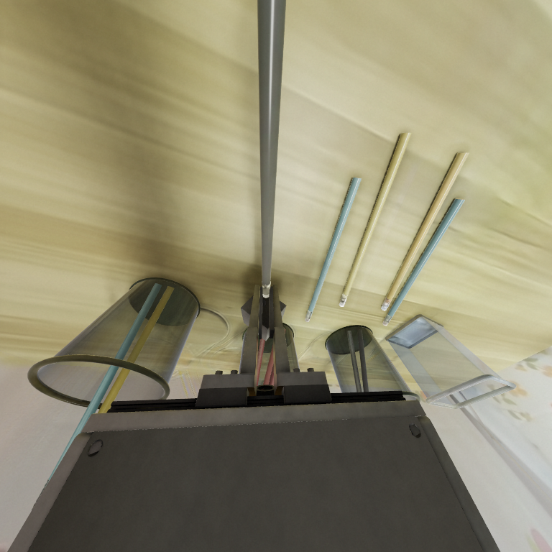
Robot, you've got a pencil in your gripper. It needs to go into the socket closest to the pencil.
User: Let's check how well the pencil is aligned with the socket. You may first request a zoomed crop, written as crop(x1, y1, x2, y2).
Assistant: crop(220, 260, 320, 360)
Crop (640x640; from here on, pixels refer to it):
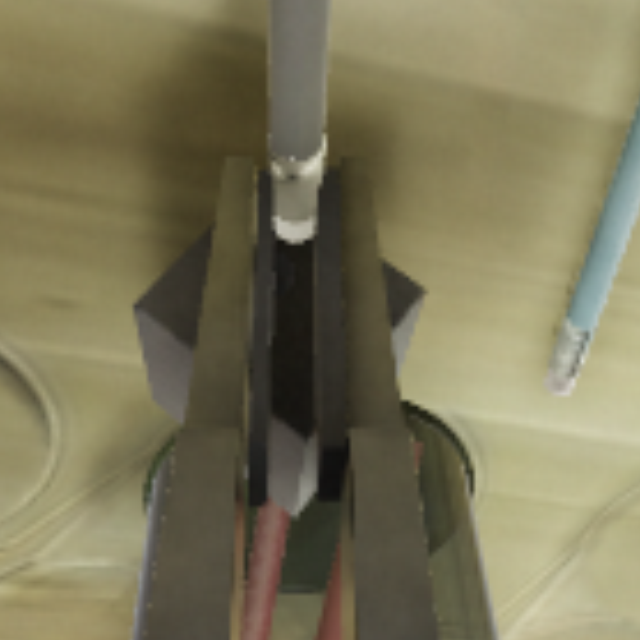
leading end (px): (295, 224)
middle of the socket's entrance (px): (269, 272)
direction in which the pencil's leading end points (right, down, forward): [-0.06, 0.59, 0.80]
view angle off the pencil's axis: 30 degrees
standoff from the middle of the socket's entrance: 18.0 mm
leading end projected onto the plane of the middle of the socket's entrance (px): (290, 278)
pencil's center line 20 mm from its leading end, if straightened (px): (301, 152)
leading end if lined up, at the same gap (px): (272, 218)
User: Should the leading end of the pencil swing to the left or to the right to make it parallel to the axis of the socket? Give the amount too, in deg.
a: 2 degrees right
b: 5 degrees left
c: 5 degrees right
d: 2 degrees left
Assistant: d
